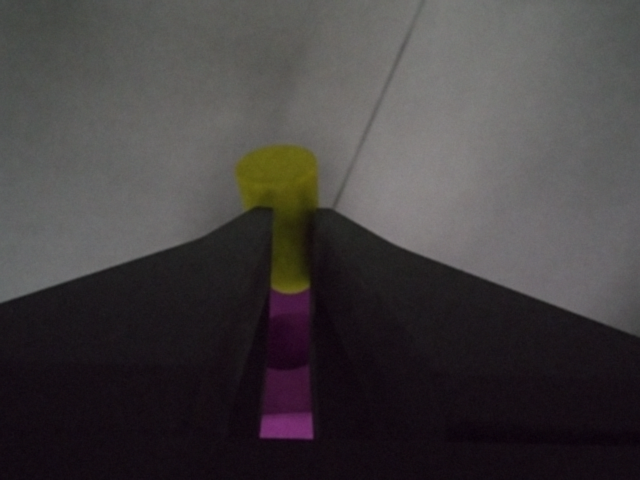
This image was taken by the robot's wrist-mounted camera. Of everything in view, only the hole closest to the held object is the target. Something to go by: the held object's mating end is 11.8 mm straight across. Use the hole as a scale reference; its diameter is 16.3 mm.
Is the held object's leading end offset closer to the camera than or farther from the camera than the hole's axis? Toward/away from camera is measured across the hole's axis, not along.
Closer
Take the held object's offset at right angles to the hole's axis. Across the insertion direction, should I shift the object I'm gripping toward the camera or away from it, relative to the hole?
I should shift it away from the camera.
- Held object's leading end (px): (293, 286)
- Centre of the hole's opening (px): (288, 340)
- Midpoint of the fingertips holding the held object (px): (292, 242)
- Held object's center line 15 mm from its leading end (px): (283, 214)
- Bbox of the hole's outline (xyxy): [248, 312, 328, 370]
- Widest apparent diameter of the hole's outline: 81 px
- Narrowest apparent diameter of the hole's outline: 56 px
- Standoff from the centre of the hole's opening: 20 mm
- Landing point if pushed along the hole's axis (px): (305, 366)
